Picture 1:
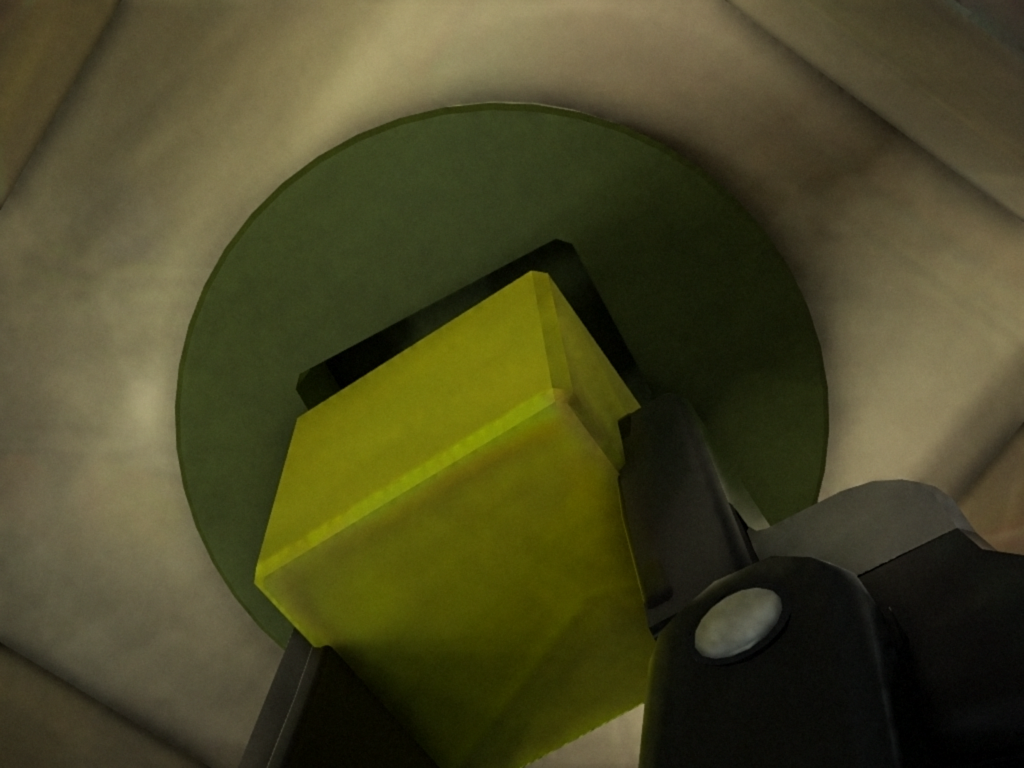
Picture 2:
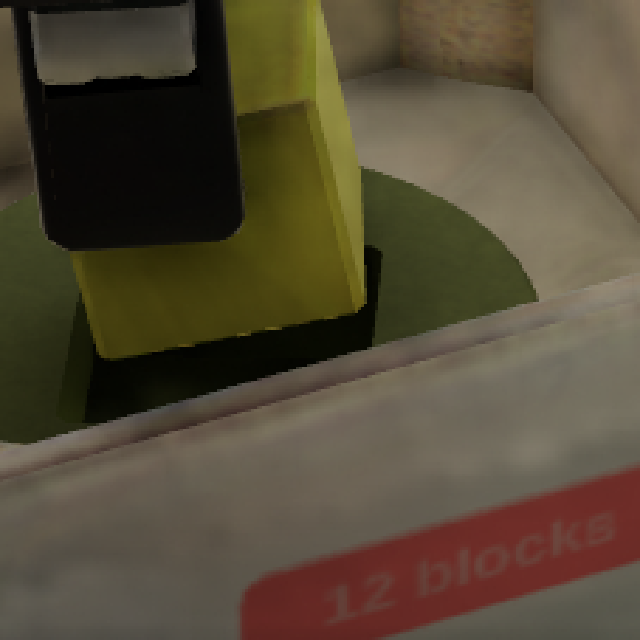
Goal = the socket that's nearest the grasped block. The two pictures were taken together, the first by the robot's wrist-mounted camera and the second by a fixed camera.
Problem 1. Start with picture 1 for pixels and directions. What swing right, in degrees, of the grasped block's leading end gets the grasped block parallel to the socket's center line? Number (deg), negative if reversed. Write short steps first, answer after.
Leading end at (496, 452)
20 mm back along its center line: (504, 561)
If it were straight, that would be at (492, 522)
The difference has a component of 14.7 px right
At about 11.48 px/mm, that's 14.7 / 11.48 = 1.3 mm
Its rear end leans asin(1.3 / 20) = 4° that way, so its leading end points left
So: 4
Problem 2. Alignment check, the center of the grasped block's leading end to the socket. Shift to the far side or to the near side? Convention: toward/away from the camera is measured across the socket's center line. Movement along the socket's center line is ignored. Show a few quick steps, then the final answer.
Picture 1: leading end at (496, 452), socket at (501, 440)
Picture 2: leading end at (233, 266), socket at (222, 332)
Let g be the gap along the axis, d the offset away from picture 1's camera, and s the offset to the right in picture 1
s ≈ -0.4 mm
In picture 1 it looks 1.3 mm out along the axis: 0.29 g + 0.96 d = 1.3
In picture 2 it looks 7.3 mm out along the axis: 0.8 g + 0.37 d - 0.47 s = 7.3
Solving: g = 9.6 mm, d = -1.5 mm
So: Far side
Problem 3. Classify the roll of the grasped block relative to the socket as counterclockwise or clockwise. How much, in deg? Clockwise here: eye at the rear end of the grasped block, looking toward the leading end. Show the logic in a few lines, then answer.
Across its leading end, its midline runs from (377, 524) to (622, 377)
Matched to the socket, that would run from (370, 514) to (628, 388)
So it's rolled about 5° counterclockwise
So: Counterclockwise, 5°
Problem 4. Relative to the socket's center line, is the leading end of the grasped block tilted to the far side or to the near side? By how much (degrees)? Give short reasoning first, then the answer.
Leading end at (496, 452)
20 mm back along its center line: (504, 561)
If it were straight, that would be at (492, 522)
The difference has a component of 40.5 px to the far side
At about 10.75 px/mm, that's 40.5 / 10.75 = 3.8 mm
Its rear end leans asin(3.8 / 20) = 11° that way, so its leading end points to the near side
So: Near side, 11°
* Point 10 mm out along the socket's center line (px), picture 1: (499, 468)
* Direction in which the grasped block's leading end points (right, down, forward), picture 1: [-0.04, -0.43, 0.90]
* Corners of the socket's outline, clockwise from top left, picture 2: (88, 238), (383, 246), (363, 430), (54, 422)
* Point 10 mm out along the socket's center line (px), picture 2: (220, 261)
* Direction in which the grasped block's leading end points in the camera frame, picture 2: [0.17, 0.85, 0.50]
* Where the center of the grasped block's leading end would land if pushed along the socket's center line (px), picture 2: (235, 335)
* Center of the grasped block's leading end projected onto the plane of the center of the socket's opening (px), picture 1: (498, 426)
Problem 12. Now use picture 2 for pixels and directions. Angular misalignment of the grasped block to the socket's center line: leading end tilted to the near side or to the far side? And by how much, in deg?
Near side, 4°
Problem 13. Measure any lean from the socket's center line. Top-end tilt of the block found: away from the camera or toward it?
The top end is tilted 4° away from the camera.
